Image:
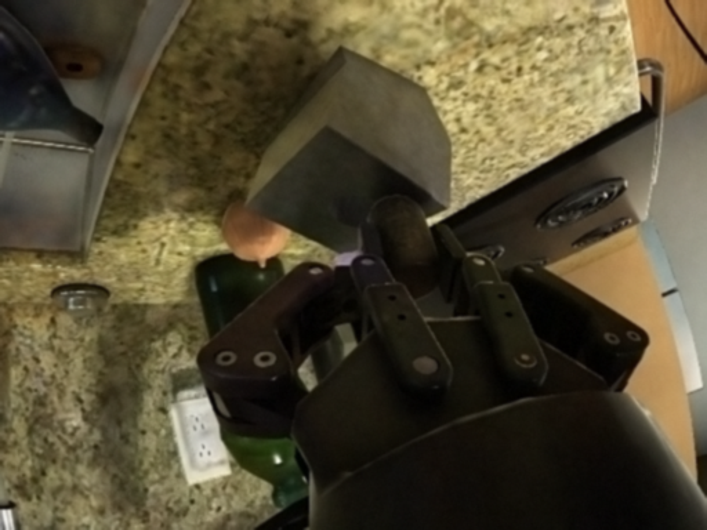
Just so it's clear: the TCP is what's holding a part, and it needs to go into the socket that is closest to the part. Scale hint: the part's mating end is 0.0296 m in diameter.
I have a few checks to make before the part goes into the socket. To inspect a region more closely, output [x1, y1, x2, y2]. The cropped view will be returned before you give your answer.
[270, 130, 480, 340]
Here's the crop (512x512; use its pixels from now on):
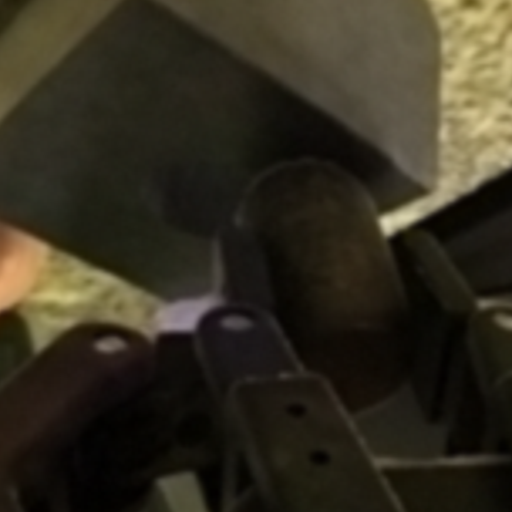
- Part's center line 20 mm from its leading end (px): (316, 270)
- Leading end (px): (301, 208)
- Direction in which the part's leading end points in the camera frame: [-0.06, -0.72, 0.69]
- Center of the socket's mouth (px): (210, 202)
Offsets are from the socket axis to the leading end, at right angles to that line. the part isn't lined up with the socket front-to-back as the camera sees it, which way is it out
forward, toward the camera
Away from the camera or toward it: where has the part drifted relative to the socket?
Toward it
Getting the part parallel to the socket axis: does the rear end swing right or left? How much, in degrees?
Left, 12 degrees
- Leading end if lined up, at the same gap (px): (207, 217)
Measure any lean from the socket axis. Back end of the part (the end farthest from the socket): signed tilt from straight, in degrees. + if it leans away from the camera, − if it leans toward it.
-20°
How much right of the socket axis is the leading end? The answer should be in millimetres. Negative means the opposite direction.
20.0
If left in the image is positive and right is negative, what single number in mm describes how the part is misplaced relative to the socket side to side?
-20.0 mm
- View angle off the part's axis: 40 degrees
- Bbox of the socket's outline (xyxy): [139, 159, 282, 239]
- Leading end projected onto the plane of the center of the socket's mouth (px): (304, 191)
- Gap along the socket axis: 4.2 mm
